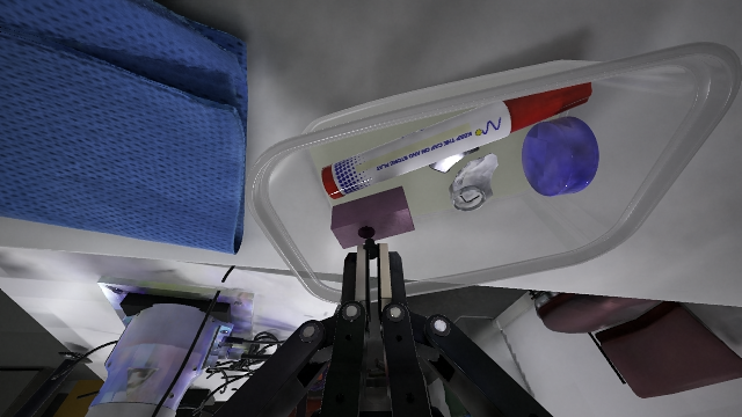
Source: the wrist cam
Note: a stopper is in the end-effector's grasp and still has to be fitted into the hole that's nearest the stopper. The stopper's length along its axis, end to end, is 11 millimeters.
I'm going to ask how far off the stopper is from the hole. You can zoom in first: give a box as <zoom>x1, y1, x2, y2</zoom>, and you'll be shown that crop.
<zoom>300, 200, 420, 320</zoom>
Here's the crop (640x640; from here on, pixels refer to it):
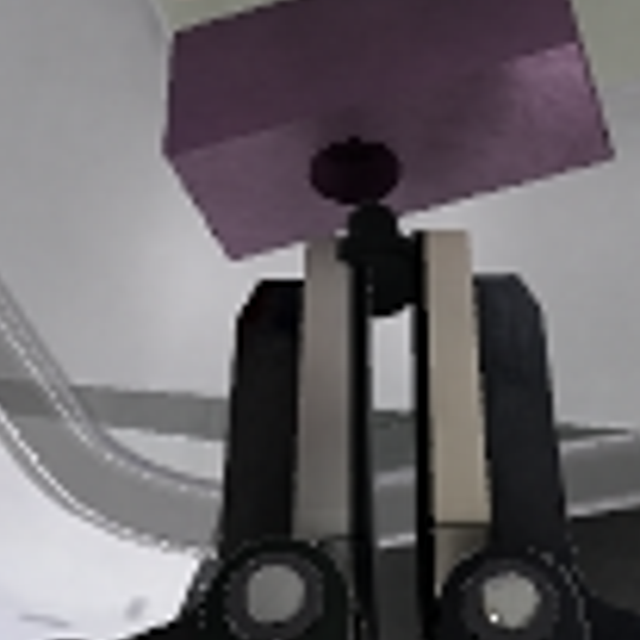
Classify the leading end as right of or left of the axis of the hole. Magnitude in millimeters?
1.5 mm right
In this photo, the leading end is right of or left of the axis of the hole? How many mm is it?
1.5 mm right
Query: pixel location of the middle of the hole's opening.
(354, 173)
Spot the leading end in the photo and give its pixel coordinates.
(371, 219)
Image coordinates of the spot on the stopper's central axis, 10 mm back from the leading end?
(376, 278)
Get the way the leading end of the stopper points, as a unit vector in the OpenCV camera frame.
[-0.05, -0.50, 0.86]
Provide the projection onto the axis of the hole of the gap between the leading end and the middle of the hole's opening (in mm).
7.4
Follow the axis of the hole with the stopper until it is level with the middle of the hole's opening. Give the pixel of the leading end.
(367, 171)
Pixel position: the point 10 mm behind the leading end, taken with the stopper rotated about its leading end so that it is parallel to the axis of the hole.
(378, 290)
